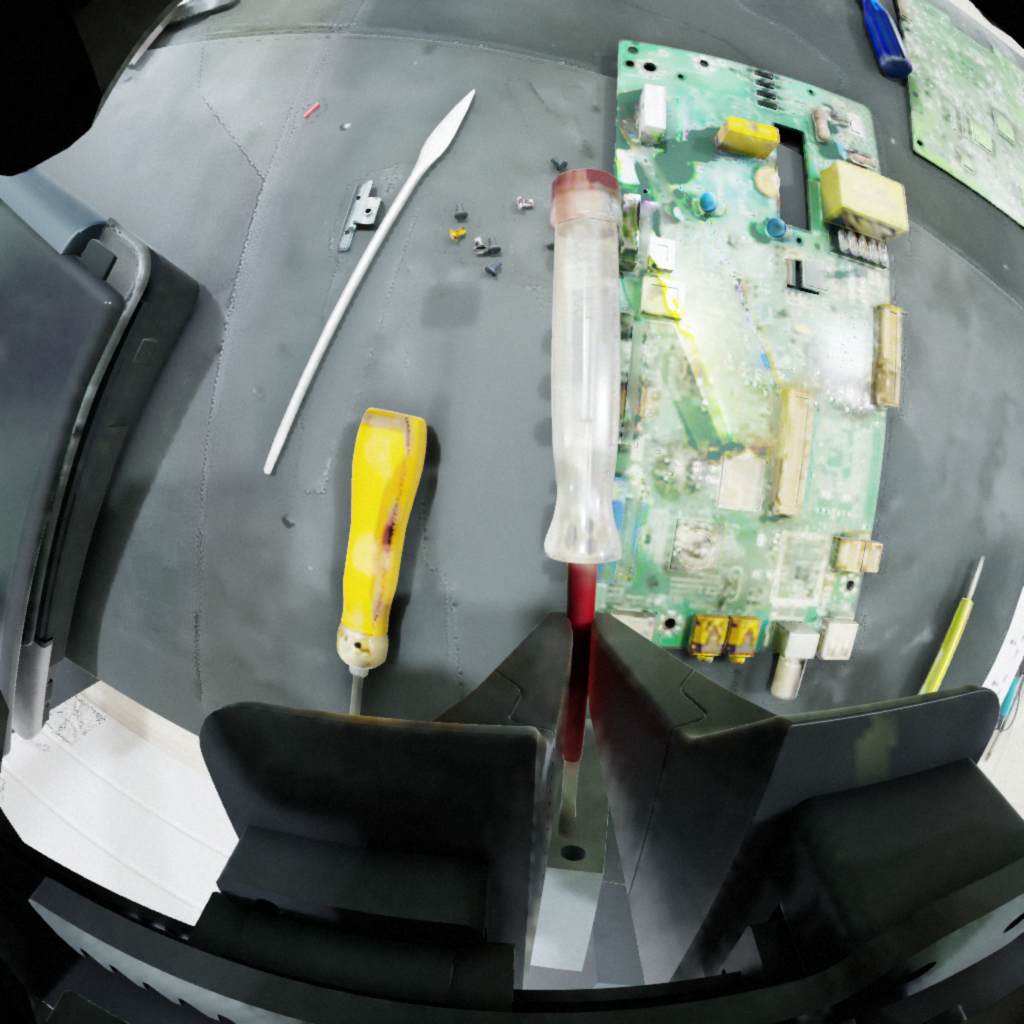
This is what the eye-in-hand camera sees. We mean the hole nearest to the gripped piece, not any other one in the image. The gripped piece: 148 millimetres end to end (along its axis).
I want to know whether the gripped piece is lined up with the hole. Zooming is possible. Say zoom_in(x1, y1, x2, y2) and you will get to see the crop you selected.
zoom_in(490, 700, 660, 870)
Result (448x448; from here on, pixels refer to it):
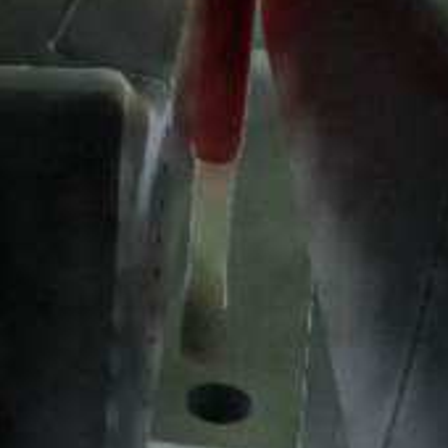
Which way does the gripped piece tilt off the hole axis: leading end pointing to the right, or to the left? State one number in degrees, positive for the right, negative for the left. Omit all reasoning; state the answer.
+1
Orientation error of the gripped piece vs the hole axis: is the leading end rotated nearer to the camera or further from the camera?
Nearer
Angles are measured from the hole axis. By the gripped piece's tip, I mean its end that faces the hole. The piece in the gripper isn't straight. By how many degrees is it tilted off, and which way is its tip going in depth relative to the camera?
5°, tip toward the camera
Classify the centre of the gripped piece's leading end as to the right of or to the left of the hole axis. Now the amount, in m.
0.0022 m left
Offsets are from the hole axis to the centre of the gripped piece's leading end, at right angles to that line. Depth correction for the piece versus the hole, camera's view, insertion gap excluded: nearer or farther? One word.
nearer
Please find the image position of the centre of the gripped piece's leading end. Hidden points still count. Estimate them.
[198, 362]
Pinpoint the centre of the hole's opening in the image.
[218, 403]
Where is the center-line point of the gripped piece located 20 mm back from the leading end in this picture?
[214, 178]
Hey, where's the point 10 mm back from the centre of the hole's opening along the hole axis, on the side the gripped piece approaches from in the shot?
[229, 322]
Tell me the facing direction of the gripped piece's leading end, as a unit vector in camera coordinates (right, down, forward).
[-0.03, 1.00, 0.05]
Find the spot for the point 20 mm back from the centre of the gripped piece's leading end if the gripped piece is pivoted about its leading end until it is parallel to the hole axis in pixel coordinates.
[218, 189]
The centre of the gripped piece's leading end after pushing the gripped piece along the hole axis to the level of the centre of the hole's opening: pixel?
[196, 376]
